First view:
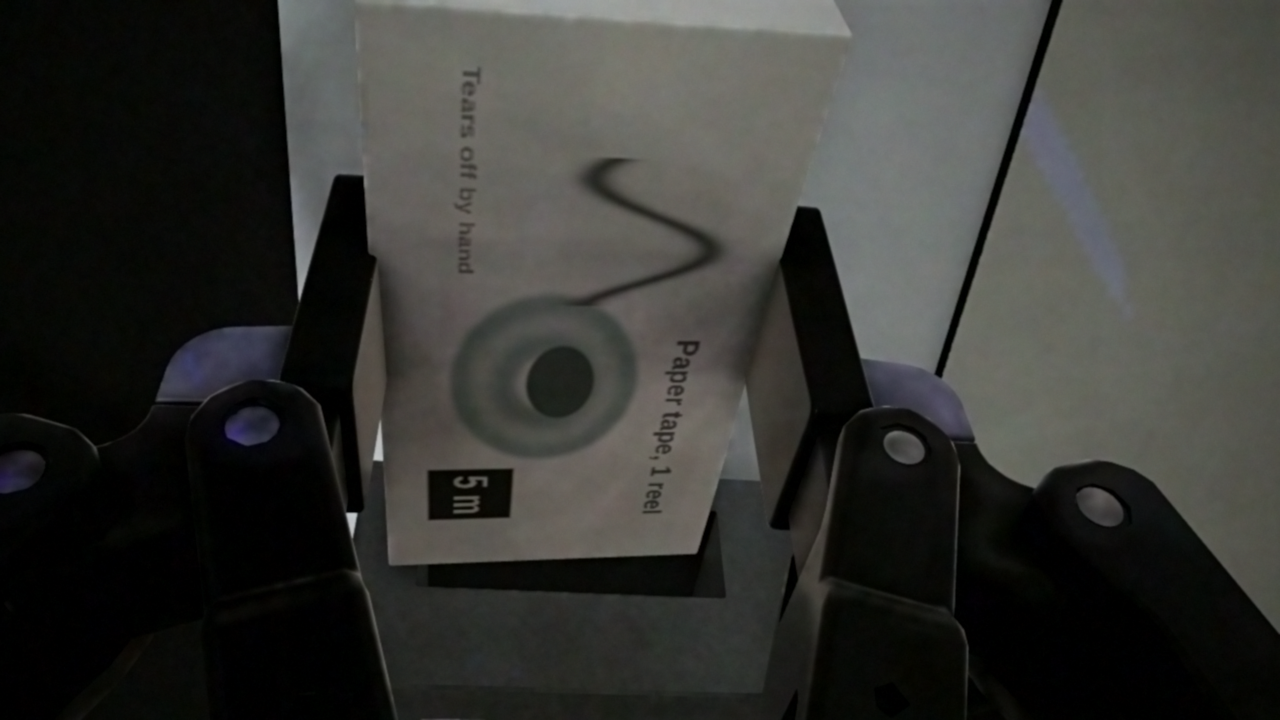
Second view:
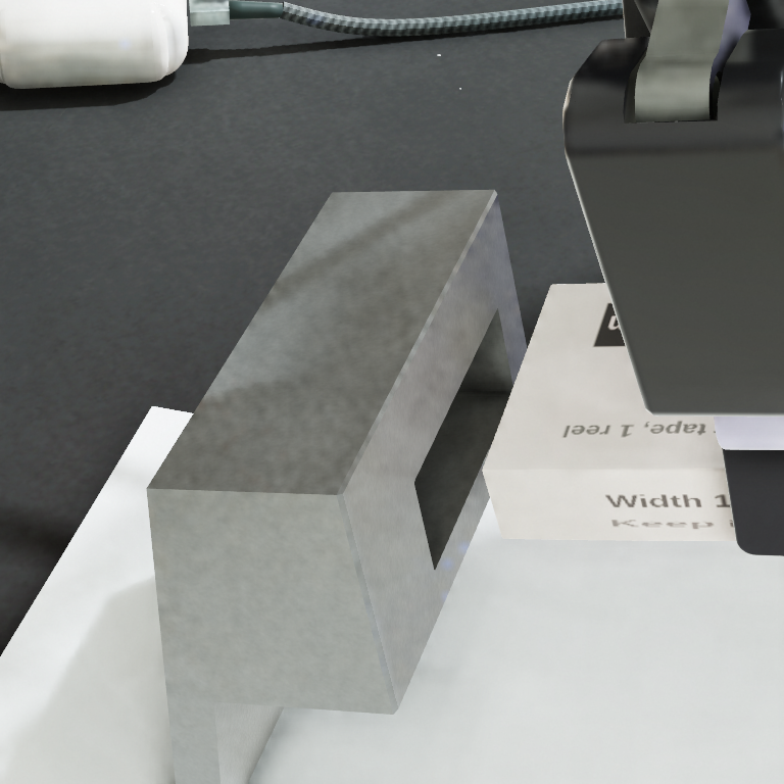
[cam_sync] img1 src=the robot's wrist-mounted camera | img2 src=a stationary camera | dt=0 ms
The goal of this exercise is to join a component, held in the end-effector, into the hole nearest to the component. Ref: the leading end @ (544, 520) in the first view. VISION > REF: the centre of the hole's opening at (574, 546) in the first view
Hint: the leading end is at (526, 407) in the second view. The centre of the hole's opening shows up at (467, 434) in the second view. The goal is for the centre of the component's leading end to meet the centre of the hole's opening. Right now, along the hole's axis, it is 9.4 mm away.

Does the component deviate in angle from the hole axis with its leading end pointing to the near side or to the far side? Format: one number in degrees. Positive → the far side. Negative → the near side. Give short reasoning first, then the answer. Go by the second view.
Leading end at (526, 407)
10 mm back along its center line: (581, 407)
If it were straight, that would be at (582, 408)
The difference has a component of 0.3 px to the near side
At about 1.61 px/mm, that's 0.3 / 1.61 = 0.2 mm
Its back end leans asin(0.2 / 10) = 1° that way, so its leading end points to the far side
Final answer: 1
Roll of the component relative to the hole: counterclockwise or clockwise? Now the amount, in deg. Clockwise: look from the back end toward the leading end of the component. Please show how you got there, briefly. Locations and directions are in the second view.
Across its leading end, its midline runs from (516, 372) to (535, 441)
Matched to the hole, that would run from (517, 369) to (534, 444)
So it's rolled about 6° counterclockwise
Final answer: 6° counterclockwise
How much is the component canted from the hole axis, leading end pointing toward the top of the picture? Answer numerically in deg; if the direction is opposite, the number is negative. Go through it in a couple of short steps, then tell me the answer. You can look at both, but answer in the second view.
Leading end at (526, 407)
10 mm back along its center line: (581, 407)
If it were straight, that would be at (582, 408)
The difference has a component of 1.2 px toward the top of the picture
At about 5.84 px/mm, that's 1.2 / 5.84 = 0.2 mm
Its back end leans asin(0.2 / 10) = 1° that way, so its leading end points toward the bottom of the picture
Final answer: -1
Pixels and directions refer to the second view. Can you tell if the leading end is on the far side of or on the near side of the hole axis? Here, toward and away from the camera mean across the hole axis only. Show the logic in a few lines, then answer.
The second view: leading end at (526, 407), hole at (467, 434)
The first view: leading end at (544, 520), hole at (574, 546)
Let g be the gap along the axis, d the offset away from the second view's camera, and s the offset downward in the second view
s ≈ -4.8 mm
In the second view it looks 10.1 mm out along the axis: 0.95 g + 0.32 d = 10.1
In the first view it looks -5.5 mm across the axis (right is positive): -0.87 d + 0.49 s = -5.5
Solving: g = 9.4 mm, d = 3.6 mm
Final answer: Far side
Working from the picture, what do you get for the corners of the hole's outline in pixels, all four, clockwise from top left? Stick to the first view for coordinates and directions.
(426, 496), (716, 510), (727, 598), (415, 586)
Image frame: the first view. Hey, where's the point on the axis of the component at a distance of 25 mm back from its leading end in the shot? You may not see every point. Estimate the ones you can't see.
(556, 420)
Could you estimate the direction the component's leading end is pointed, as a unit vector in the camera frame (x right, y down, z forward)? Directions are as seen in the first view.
[-0.14, 0.70, 0.70]
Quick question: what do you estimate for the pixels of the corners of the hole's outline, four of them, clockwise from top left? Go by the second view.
(497, 307), (514, 391), (434, 571), (413, 482)
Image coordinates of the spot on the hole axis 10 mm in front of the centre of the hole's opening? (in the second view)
(522, 435)
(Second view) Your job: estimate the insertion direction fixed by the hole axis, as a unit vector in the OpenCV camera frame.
[-0.93, -0.02, 0.35]
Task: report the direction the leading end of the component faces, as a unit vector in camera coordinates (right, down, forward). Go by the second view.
[-0.93, 0.00, 0.37]
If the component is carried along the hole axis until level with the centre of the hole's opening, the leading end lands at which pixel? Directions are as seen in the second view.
(474, 406)
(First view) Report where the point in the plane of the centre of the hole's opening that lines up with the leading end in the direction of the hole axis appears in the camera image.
(540, 553)
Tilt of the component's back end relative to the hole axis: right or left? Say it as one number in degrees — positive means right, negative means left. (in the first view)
0
